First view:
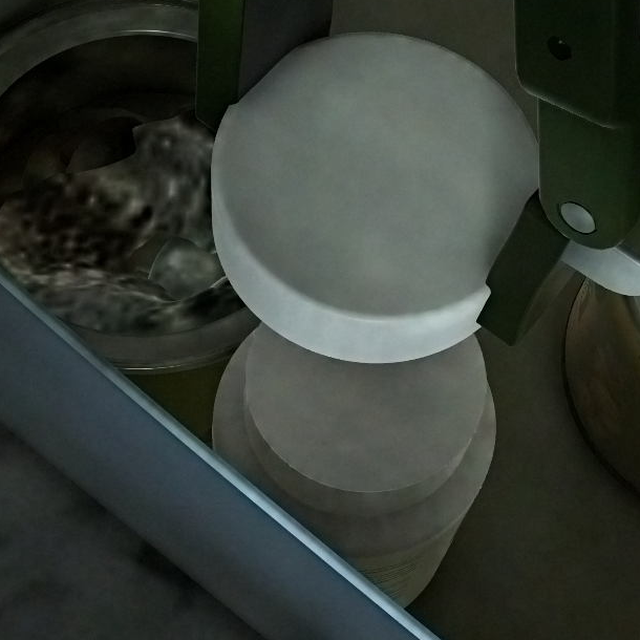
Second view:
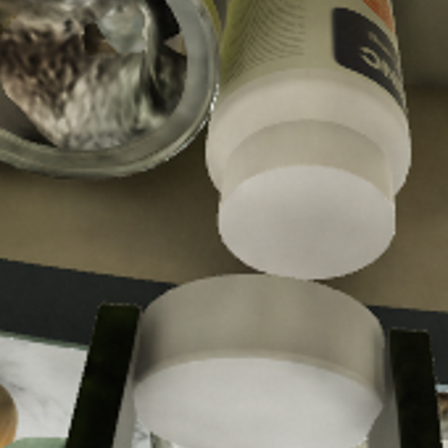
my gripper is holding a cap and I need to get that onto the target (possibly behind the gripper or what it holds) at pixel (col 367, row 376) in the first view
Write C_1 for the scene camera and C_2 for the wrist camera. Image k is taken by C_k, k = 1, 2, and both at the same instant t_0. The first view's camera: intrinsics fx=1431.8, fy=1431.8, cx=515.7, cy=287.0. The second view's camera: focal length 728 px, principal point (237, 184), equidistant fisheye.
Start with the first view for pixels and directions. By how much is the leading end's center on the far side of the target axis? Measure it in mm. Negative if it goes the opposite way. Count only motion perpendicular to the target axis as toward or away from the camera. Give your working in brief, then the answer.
The first view: leading end at (372, 218), target at (367, 376)
The second view: leading end at (260, 344), target at (306, 228)
Let g be the gap along the axis, d the offset away from the first view's camera, and s the offset to the right in the first view
s ≈ -4.8 mm
In the first view it looks 23.1 mm out along the axis: 0.37 g + 0.93 d + 0.02 s = 23.1
In the second view it looks 22.4 mm out along the axis: 0.77 g - 0.6 d - 0.22 s = 22.4
Solving: g = 36.0 mm, d = 10.6 mm
Answer: 10.6
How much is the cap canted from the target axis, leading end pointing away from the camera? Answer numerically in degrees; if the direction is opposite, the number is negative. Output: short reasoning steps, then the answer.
If it were straight, the cap would be seen about 28° from end-on
It's seen about 27° from end-on
Its back end leans 28 - 27 = 1° toward the camera, so its leading end points away from the camera
Answer: 1
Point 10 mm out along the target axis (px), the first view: (373, 354)
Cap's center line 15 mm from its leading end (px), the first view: (382, 170)
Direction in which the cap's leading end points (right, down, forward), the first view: [-0.18, 0.40, 0.90]
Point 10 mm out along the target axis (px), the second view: (305, 262)
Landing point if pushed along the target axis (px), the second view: (270, 203)
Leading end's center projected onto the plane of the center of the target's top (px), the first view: (353, 314)
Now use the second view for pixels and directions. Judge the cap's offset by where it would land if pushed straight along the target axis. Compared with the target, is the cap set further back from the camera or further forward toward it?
Further forward
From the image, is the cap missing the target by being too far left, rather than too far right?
Yes
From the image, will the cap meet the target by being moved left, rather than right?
No
